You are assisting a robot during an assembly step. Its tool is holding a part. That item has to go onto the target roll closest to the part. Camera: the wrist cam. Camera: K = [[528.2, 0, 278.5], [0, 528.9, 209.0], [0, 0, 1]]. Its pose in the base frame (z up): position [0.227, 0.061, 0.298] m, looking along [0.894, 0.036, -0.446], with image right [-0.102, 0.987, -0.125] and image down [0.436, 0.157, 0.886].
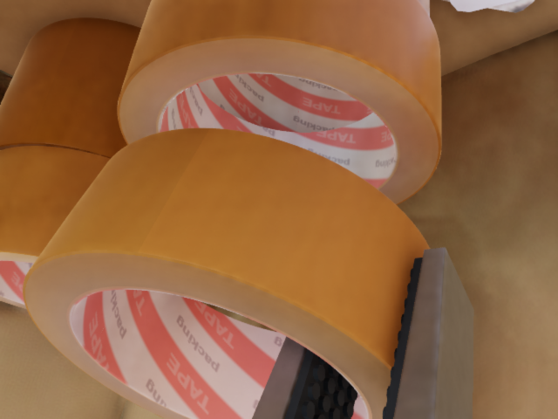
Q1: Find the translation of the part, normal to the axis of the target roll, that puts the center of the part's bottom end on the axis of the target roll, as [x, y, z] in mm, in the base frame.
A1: [1.5, 0.2, 0.0]

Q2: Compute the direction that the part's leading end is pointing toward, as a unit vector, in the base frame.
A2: [0.21, 0.19, -0.96]

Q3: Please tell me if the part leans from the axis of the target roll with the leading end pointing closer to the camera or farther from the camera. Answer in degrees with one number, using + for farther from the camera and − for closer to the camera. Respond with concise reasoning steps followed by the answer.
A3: If it were straight, the part would be seen about 70° from end-on
It's seen about 58° from end-on
Its rear end leans 70 - 58 = 12° closer to the camera, so its leading end points farther from the camera
Answer: 12

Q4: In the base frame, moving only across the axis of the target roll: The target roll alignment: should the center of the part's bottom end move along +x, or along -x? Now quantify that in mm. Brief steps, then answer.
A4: Move right ≈ 0.1 mm, along [-0.02, 1.00, 0.00]
Move farther from the camera ≈ 1.5 mm, along [1.00, 0.02, 0.00]
x: 0.1 × -0.02 + 1.5 × 1.0 = 1.5 mm
Answer: +x, 1.5 mm

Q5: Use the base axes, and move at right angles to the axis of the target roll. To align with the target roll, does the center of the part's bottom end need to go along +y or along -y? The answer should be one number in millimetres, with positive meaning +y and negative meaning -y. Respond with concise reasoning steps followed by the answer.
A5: Move right ≈ 0.1 mm, along [-0.02, 1.00, 0.00]
Move farther from the camera ≈ 1.5 mm, along [1.00, 0.02, 0.00]
y: 0.1 × 1.0 + 1.5 × 0.02 = 0.1 mm
Answer: 0.1

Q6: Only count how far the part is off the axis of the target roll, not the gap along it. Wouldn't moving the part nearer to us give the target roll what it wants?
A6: No

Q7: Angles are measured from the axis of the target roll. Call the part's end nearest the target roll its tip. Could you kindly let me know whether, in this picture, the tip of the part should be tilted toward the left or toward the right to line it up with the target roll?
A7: The tip should be tilted toward the left.

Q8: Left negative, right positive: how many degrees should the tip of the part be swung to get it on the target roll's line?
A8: -11°
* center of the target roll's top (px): x=276, y=154
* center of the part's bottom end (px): x=259, y=265
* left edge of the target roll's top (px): x=118, y=129
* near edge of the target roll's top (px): x=294, y=38
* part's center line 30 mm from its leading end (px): x=222, y=359
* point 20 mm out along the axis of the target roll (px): x=268, y=209

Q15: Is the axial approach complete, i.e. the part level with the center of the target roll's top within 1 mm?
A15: no
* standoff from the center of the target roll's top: 38.8 mm
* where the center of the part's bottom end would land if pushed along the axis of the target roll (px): x=276, y=151
